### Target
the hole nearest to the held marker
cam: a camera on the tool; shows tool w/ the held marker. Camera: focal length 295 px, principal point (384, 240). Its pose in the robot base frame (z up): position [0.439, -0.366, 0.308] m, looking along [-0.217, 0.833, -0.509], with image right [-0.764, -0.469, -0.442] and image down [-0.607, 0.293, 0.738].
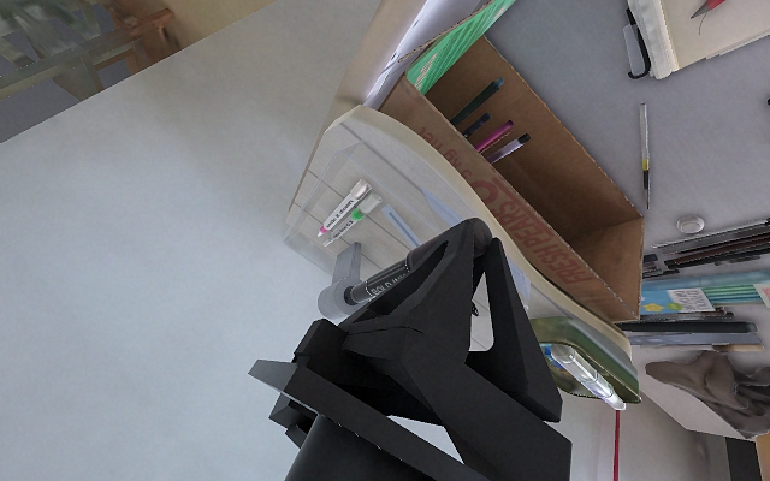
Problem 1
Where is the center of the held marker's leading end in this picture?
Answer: (356, 294)
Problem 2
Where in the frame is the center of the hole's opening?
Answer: (352, 295)
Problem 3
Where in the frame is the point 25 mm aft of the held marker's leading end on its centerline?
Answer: (369, 288)
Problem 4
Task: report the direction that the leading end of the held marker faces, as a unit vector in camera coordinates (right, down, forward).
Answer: [-0.51, 0.36, 0.79]
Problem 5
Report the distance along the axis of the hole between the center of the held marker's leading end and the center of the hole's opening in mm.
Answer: Can't tell exactly from this far: roughly 0 to 21 mm. A closer look would help.
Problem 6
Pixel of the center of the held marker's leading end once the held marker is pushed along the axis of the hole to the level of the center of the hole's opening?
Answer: (349, 297)
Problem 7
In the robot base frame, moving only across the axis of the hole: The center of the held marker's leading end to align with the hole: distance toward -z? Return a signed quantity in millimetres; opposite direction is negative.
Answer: +3
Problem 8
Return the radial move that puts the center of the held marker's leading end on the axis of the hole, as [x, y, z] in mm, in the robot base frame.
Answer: [-1.6, 0.0, -2.7]
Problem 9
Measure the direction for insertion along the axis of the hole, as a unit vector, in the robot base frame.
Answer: [0.00, 1.00, 0.00]
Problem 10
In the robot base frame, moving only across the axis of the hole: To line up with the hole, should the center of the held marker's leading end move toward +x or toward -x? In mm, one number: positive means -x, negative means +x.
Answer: +2
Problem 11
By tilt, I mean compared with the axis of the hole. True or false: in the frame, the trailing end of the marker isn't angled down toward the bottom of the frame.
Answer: True
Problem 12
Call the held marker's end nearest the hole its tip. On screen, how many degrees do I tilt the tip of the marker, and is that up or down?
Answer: 3.2°, up
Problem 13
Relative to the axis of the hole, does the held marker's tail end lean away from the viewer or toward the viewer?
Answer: away
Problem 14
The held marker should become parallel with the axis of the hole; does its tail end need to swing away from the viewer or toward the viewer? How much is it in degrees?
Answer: 4.0 degrees toward
